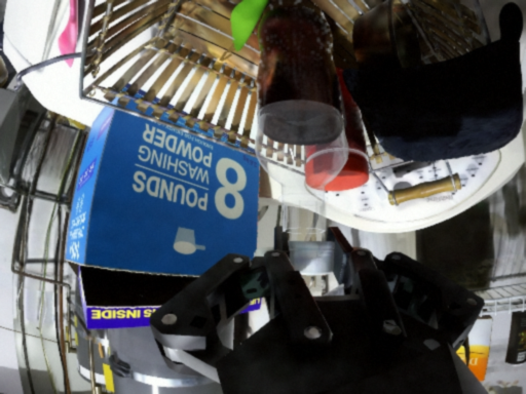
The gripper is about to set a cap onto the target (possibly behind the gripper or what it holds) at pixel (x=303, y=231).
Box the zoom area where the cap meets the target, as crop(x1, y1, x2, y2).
crop(250, 200, 360, 310)
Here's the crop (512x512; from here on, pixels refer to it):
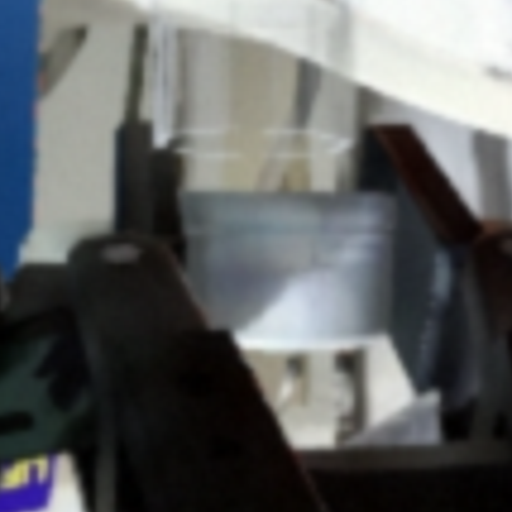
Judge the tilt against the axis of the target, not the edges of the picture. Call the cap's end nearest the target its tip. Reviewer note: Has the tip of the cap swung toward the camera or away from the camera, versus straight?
The tip has swung 4.3° toward the camera.
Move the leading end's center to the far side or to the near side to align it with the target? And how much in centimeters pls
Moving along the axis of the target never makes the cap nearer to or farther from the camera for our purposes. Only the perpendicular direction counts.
Unclear from this view: somewhere between 1.40 cm to the near side and 0.40 cm to the far side. A closer look or another angle would help.
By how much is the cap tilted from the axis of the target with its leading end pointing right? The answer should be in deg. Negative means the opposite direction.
0.0
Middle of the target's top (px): (251, 144)
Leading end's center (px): (279, 194)
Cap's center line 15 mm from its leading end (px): (276, 306)
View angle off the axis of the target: 81.8°
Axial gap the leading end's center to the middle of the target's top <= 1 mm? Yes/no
No
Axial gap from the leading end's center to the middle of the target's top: 0.56 cm
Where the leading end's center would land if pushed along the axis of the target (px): (280, 152)
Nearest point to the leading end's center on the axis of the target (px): (250, 187)
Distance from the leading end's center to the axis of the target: 0.84 cm
